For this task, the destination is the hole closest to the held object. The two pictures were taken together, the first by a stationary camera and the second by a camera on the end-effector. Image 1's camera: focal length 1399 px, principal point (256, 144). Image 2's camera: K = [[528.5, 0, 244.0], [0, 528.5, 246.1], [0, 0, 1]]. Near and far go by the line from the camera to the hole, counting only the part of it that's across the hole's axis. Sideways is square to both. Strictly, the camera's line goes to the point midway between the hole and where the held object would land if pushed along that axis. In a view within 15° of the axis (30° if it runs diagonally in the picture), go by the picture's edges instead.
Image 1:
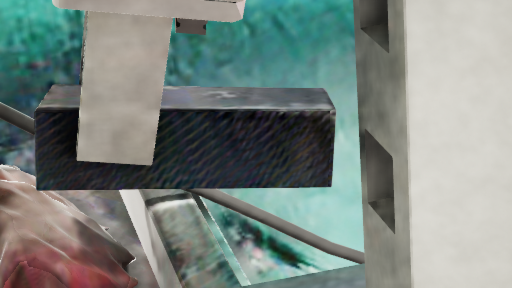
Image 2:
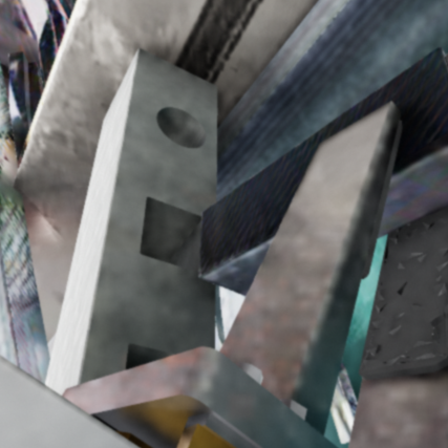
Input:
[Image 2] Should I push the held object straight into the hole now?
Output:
No. Swing the held object's tail end 14.0° left, pivoting on its leading end. Roll it 3.1° clockwise, as seen from its tail end. Move the held object 18 mm left and 3 mm to the far side. Then push it straight in.
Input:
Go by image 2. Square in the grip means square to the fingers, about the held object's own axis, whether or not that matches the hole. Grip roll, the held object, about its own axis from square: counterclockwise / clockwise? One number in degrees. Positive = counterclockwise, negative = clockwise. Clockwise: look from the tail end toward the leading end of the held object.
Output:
20.7
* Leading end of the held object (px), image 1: (329, 137)
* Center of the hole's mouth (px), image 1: (379, 180)
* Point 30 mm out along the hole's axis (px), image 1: (291, 199)
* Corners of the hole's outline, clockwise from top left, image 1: (364, 127), (392, 157), (395, 235), (367, 202)
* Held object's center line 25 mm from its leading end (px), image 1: (253, 137)
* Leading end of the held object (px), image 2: (222, 254)
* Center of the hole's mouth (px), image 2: (174, 234)
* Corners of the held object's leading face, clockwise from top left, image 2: (201, 211), (244, 233), (244, 297), (197, 278)
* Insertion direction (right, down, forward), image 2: [-0.52, 0.55, 0.66]
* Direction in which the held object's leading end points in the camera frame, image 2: [-0.69, 0.38, 0.62]
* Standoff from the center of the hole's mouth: 11 mm
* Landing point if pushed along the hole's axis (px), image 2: (207, 270)
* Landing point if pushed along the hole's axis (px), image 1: (362, 131)
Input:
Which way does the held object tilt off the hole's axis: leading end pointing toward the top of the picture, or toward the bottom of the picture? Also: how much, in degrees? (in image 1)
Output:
Down, 11.4°
